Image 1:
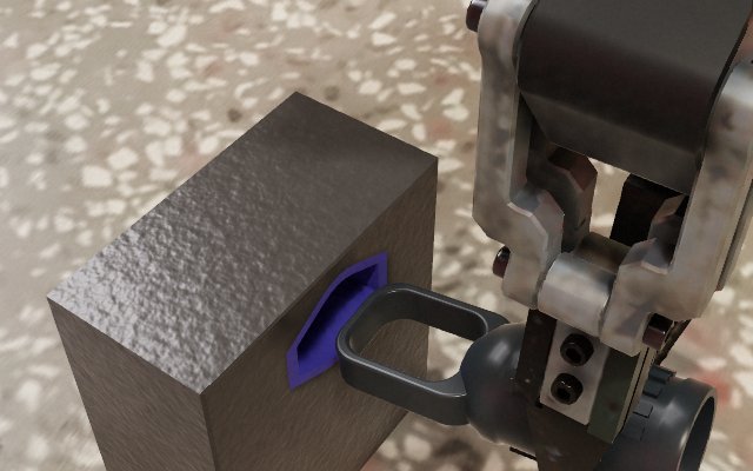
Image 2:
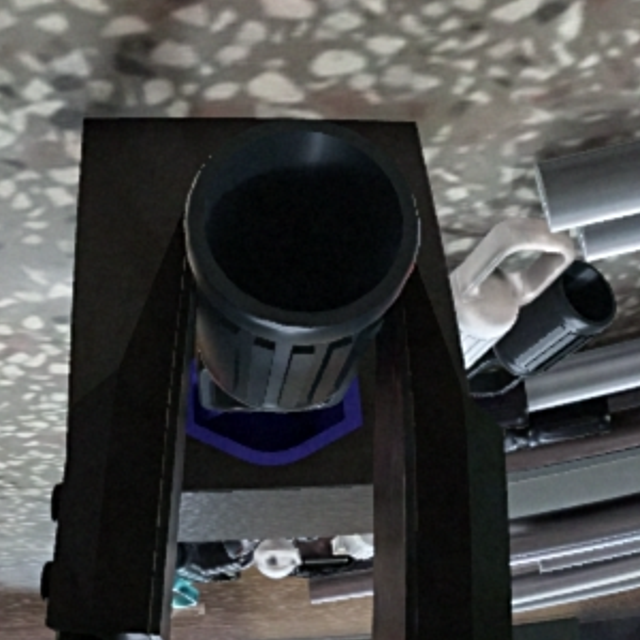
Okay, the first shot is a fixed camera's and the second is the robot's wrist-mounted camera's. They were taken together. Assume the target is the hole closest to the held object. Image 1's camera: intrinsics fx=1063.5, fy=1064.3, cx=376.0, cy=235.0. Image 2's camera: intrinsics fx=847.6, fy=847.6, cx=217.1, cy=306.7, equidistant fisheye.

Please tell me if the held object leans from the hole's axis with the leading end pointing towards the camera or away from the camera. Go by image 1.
away

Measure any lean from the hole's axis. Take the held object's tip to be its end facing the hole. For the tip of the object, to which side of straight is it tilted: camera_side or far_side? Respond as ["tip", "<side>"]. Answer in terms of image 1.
["tip", "far_side"]

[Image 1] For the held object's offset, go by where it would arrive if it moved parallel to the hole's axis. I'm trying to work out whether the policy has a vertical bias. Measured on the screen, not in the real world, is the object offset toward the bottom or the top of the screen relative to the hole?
Top

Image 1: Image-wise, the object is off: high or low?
High

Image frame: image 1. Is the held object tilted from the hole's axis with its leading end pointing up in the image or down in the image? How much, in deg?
down, 8°

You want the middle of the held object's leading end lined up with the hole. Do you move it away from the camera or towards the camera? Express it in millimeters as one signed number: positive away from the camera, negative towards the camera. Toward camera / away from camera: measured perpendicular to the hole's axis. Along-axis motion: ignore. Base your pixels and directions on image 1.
0

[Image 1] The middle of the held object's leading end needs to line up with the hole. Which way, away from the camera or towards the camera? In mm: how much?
0 mm

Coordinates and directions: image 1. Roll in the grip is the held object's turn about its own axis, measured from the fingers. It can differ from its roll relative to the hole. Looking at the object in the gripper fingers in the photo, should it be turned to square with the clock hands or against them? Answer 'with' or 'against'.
with
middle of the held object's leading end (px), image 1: x=357, y=325
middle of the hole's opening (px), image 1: x=339, y=318
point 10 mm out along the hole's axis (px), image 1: x=373, y=337
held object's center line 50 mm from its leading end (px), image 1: x=549, y=396
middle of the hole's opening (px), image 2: x=268, y=396
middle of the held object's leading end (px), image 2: x=268, y=388
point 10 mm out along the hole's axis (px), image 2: x=274, y=377
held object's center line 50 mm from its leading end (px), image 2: x=285, y=308
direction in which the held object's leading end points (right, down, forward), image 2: [0.01, 0.33, 0.94]
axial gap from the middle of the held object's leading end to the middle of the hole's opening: 5 mm
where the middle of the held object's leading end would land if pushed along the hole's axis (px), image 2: x=265, y=397
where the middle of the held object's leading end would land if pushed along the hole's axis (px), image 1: x=341, y=316
